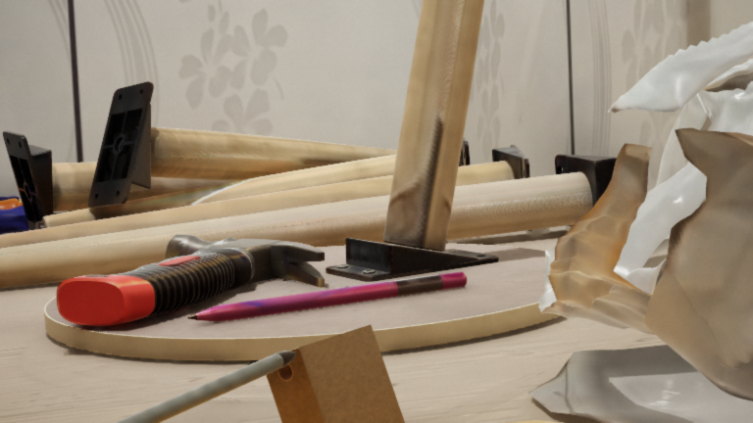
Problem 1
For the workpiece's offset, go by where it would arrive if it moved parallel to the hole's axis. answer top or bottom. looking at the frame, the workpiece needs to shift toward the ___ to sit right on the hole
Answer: bottom
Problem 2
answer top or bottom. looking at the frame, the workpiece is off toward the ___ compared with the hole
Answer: top
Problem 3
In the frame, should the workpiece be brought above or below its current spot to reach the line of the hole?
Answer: Below
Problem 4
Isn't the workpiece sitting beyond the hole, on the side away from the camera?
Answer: No
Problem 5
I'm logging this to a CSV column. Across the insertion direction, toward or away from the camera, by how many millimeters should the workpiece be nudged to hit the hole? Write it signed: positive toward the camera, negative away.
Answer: -8
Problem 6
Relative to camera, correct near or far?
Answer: Far
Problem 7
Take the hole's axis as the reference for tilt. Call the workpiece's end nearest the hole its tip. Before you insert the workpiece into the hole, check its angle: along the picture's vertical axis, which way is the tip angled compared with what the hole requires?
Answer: Up
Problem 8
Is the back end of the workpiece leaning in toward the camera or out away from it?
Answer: toward
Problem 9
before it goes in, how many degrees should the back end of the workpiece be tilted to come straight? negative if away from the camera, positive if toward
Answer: -4°
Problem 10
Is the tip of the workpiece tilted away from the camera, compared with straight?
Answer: Yes
